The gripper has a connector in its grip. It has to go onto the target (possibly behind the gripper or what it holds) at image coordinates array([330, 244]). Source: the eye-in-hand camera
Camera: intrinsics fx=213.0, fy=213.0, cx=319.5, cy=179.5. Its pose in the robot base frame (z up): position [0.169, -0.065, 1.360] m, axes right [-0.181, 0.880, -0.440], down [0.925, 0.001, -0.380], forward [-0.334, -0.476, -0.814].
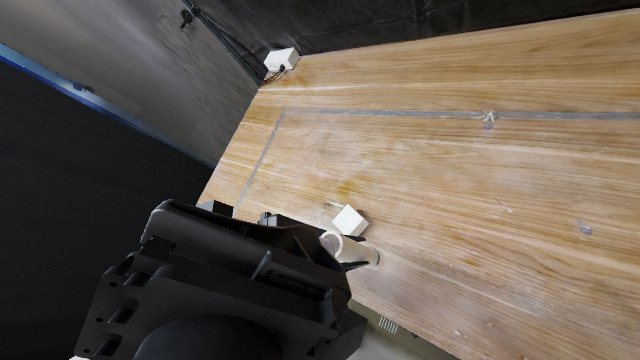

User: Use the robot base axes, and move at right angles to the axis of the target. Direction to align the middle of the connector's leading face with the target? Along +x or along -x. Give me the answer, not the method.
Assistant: -x
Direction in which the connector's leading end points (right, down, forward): [0.78, 0.34, 0.52]

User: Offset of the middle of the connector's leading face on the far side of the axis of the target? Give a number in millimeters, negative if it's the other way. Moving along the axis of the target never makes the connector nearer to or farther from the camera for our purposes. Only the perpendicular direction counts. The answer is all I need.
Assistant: -1.3
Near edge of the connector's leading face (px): (335, 261)

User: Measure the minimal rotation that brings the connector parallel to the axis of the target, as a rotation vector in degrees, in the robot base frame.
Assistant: [-26, 0, 0]

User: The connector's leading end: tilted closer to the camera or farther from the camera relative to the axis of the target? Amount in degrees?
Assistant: 26 degrees closer

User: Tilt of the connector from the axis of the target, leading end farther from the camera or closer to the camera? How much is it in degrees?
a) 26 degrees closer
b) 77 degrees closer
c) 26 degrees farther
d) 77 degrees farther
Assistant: a
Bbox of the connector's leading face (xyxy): [312, 238, 335, 277]
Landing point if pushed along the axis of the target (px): (328, 258)
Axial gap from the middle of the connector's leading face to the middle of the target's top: 10.3 mm
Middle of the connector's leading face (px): (323, 257)

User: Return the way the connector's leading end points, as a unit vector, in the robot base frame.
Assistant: [0.00, 0.44, -0.90]

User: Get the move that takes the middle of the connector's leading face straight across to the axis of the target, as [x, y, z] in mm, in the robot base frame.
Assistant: [-12.9, -0.3, 0.0]
